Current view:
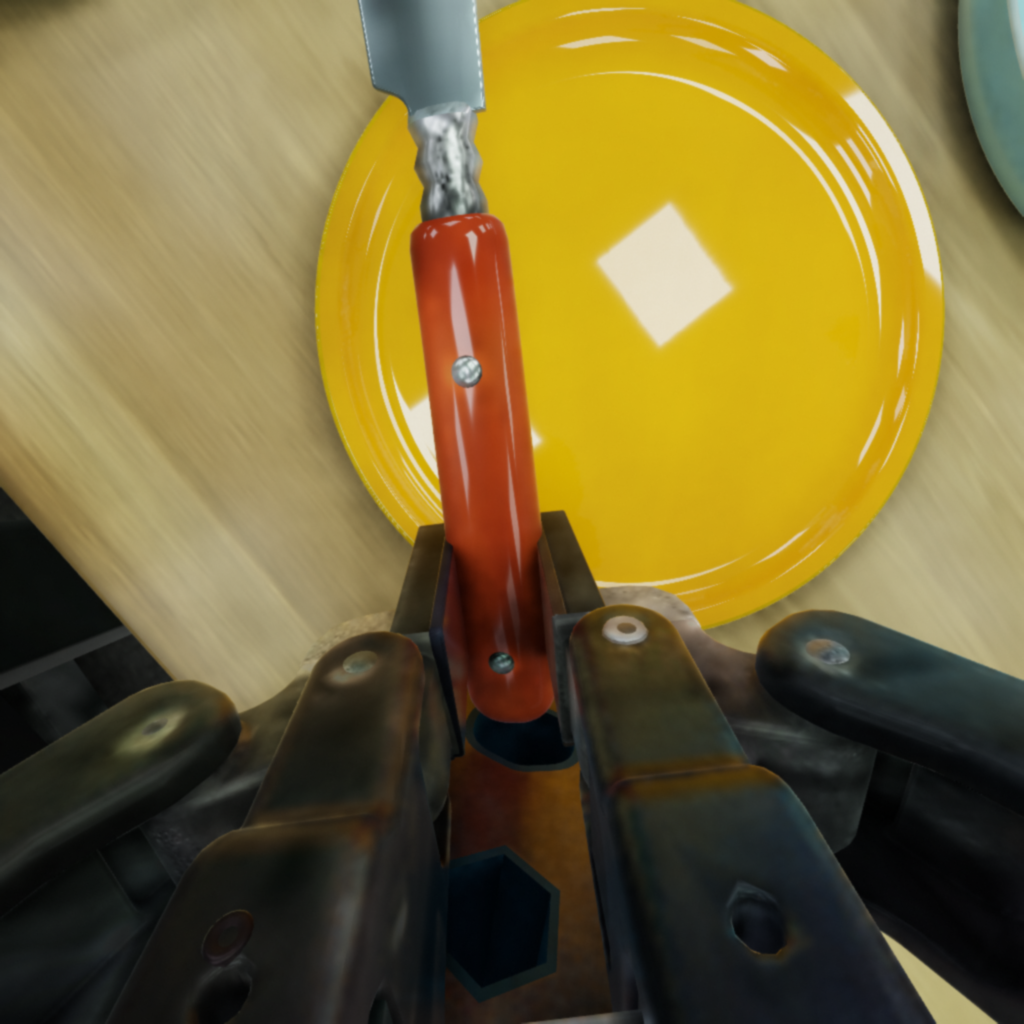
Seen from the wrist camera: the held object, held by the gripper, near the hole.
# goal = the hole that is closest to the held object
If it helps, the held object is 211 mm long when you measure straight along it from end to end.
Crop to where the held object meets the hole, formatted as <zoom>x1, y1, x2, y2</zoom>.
<zoom>300, 420, 700, 820</zoom>
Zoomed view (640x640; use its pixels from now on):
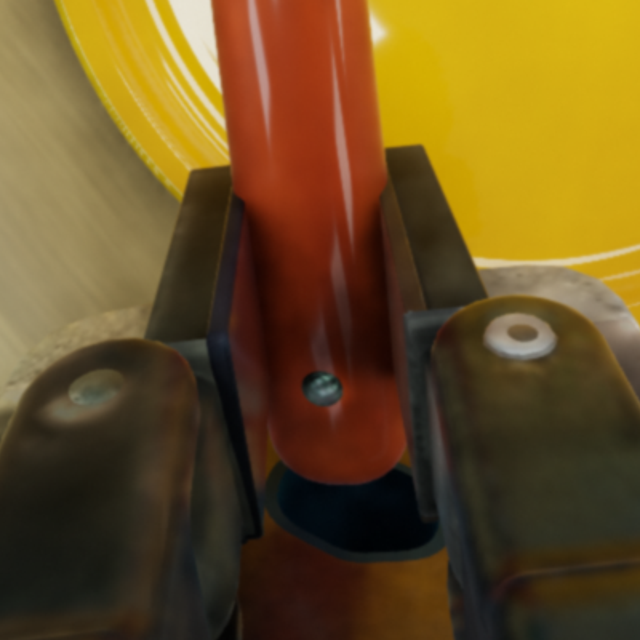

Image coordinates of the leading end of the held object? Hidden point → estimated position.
(345, 470)

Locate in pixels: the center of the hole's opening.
(358, 500)

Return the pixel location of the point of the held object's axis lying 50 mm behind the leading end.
(296, 83)

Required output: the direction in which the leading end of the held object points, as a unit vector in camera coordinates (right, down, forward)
[0.10, 0.94, 0.32]

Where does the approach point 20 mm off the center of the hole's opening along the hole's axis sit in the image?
(381, 357)

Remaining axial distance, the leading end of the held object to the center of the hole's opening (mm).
2.2 mm

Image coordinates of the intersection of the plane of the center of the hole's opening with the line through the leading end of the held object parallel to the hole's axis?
(343, 485)

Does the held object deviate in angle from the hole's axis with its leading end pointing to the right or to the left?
right

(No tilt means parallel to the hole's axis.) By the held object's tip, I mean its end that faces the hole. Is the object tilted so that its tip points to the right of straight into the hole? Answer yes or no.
yes

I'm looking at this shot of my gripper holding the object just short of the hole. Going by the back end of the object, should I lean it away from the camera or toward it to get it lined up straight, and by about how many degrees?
Away from the camera, 4°

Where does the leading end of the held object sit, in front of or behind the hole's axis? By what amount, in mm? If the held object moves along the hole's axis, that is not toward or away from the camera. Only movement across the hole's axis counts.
behind, 2.0 mm

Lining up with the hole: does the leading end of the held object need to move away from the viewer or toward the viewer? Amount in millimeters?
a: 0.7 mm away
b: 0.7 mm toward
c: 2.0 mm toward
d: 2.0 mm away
c
